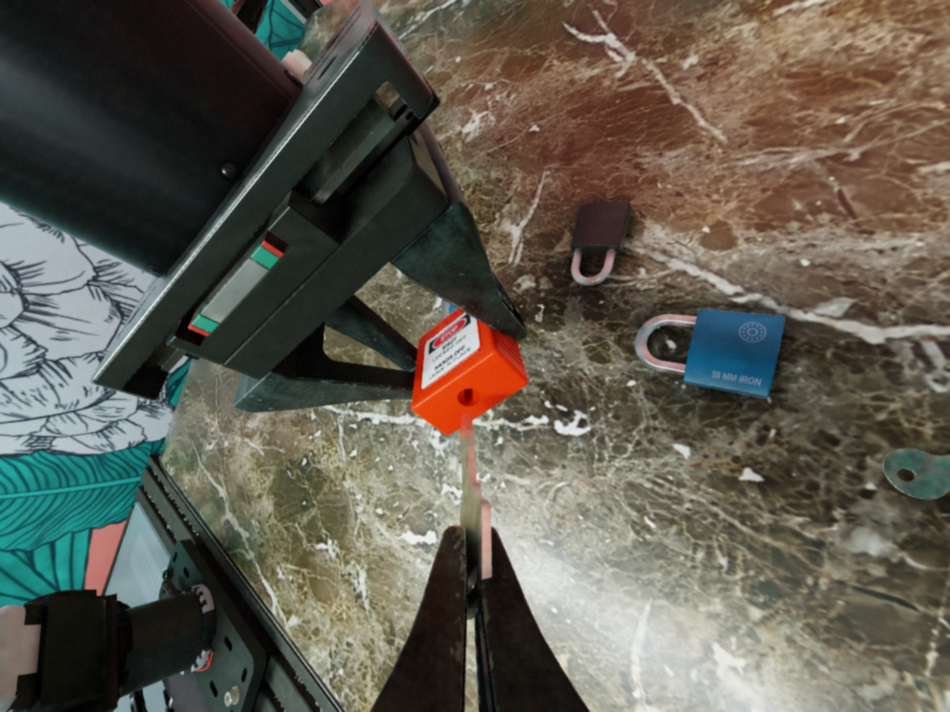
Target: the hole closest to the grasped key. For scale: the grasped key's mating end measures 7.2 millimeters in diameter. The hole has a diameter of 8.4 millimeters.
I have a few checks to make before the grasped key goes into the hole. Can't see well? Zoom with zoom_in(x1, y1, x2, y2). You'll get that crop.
zoom_in(400, 350, 550, 500)
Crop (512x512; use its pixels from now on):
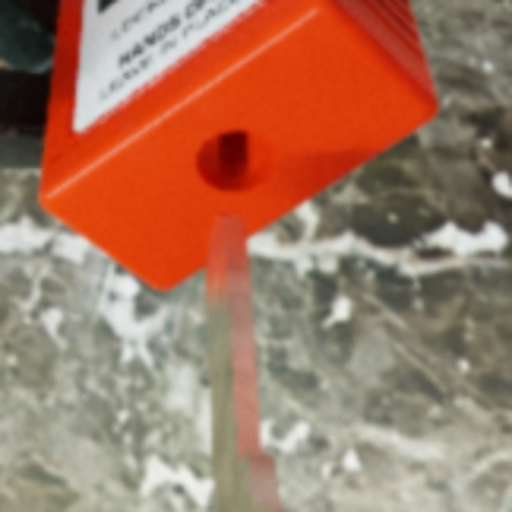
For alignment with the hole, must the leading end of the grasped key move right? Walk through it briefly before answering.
Leading end at [224, 223], hole at [236, 161]
Gap along the axis ≈ 8.7 mm
Pushed straight in, it lands at [220, 162]
Its miss has a component of 15.7 px left
Scale that way ≈ 9.78 px/mm
Offset = 15.7 / 9.78 = 1.6 mm
=> Yes
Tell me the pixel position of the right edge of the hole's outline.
[277, 158]
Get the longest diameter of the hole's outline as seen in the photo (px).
82 px
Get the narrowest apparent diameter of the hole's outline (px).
61 px
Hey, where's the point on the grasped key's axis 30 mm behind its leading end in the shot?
[239, 504]
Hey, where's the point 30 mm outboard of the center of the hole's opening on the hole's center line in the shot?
[255, 408]
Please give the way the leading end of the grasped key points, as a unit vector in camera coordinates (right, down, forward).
[-0.06, -0.59, 0.81]
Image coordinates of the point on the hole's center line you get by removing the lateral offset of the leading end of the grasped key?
[241, 222]
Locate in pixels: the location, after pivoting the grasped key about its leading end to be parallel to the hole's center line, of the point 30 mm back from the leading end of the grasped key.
[242, 503]
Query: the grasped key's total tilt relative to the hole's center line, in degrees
0 degrees
